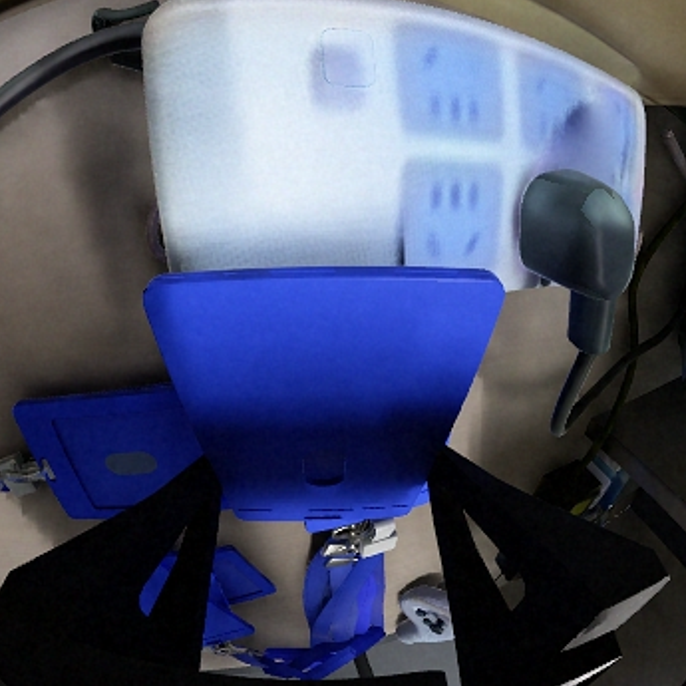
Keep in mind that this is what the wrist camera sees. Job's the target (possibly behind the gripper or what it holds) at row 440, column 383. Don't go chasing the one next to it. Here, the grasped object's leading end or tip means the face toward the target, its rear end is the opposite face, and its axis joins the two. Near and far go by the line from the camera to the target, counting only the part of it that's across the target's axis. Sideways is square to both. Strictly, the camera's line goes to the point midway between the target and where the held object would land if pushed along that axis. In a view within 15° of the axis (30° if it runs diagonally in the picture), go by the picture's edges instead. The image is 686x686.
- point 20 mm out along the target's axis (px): [404, 474]
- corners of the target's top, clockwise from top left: [294, 327], [478, 307], [432, 502], [305, 535]
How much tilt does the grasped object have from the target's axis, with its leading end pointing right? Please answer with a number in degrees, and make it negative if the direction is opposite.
18
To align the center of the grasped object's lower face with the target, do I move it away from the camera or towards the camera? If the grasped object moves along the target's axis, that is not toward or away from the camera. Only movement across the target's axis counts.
away
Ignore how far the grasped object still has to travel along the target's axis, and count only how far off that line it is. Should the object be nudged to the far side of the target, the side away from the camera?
Yes
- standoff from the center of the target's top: 28 mm
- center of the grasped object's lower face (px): [324, 439]
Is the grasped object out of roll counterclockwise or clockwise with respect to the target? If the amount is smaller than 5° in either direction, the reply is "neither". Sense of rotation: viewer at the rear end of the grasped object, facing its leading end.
neither
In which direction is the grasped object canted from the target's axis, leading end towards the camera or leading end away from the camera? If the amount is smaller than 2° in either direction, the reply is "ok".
towards
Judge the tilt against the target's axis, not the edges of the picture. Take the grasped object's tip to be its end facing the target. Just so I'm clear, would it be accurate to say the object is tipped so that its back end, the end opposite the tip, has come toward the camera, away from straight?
No
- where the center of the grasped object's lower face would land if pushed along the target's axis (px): [302, 387]
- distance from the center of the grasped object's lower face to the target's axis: 46 mm
